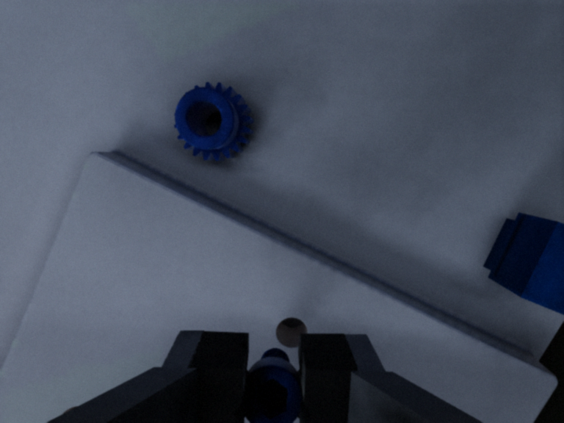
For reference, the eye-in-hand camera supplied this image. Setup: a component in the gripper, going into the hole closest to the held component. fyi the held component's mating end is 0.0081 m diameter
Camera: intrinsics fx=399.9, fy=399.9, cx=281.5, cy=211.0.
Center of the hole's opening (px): (291, 332)
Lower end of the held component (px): (275, 363)
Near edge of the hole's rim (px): (293, 318)
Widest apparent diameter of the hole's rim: 31 px
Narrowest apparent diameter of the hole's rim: 29 px
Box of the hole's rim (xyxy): [276, 318, 307, 347]
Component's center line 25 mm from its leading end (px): (272, 393)
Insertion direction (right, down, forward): [0.04, -0.13, 0.99]
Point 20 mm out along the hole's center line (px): (290, 367)

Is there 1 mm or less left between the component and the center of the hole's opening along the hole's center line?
No
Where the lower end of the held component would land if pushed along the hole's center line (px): (277, 344)

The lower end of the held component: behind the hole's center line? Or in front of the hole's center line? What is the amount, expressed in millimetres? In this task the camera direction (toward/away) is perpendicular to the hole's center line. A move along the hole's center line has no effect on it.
Behind, 3.9 mm

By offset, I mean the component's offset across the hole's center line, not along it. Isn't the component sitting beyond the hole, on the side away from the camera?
Yes

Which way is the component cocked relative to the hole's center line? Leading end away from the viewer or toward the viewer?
Away

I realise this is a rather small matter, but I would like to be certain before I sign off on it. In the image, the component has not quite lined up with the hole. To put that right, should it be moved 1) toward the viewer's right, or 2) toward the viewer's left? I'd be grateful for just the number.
1
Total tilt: 15°
